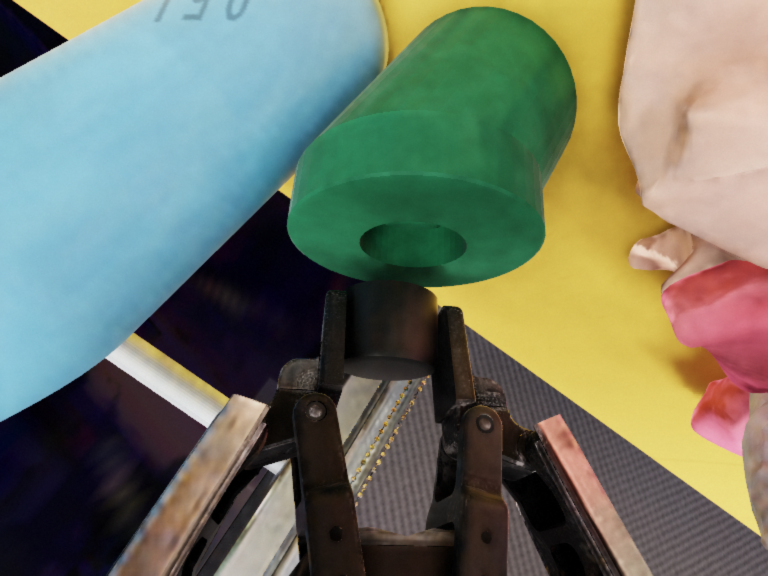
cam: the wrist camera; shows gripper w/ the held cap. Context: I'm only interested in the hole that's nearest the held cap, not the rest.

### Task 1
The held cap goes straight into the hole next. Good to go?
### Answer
Not yet. Tilt the held cap's rear end 5 degrees away from the camera, pivoting on its leading end. Move the held cap 7.6 mm right and 16.6 mm toward the camera. Then slide it straight in.
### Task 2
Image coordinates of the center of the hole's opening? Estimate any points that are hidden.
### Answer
[412, 247]
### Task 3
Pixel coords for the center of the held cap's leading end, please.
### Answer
[388, 300]
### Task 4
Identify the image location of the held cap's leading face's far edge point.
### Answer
[389, 317]
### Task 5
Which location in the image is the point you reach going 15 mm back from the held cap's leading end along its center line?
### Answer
[387, 337]
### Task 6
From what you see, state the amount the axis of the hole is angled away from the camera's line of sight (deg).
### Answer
65
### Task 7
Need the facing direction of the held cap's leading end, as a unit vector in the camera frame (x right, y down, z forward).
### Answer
[0.05, -0.91, 0.41]
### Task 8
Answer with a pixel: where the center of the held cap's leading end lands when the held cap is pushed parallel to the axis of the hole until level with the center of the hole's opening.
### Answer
[391, 263]
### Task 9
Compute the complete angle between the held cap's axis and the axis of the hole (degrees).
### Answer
6
